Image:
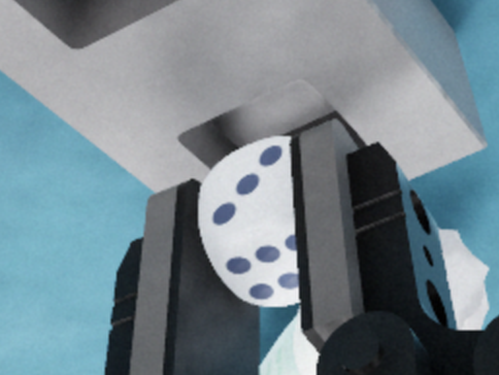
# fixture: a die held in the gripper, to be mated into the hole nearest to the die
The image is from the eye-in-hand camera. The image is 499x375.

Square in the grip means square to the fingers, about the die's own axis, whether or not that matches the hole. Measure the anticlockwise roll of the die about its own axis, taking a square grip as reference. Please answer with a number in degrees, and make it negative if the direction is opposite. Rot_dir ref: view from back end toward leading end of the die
1
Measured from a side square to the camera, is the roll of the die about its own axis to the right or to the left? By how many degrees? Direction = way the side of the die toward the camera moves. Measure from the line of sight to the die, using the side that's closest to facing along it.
Left, 26 degrees
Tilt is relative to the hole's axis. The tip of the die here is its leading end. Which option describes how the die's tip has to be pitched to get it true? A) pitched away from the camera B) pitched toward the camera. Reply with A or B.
B
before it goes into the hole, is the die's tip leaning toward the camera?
no
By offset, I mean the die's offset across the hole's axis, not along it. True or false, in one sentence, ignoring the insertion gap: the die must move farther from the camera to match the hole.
True, it must move farther from the camera.
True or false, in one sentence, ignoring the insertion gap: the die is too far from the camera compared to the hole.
False, it is not too far from the camera.
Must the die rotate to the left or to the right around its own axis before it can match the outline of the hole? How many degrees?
Left, 2 degrees
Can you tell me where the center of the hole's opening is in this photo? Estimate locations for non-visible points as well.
(275, 143)
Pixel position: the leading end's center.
(274, 178)
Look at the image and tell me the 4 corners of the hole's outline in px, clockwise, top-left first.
(172, 137), (303, 75), (373, 149), (250, 203)
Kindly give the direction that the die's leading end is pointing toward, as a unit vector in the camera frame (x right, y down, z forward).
[-0.04, -0.62, 0.79]
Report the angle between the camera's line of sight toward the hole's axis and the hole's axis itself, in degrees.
53 degrees
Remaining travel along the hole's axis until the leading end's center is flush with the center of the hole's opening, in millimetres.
8.7 mm
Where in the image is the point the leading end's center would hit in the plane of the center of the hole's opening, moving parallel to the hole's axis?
(268, 133)
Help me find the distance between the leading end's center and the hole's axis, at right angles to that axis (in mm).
3.0 mm
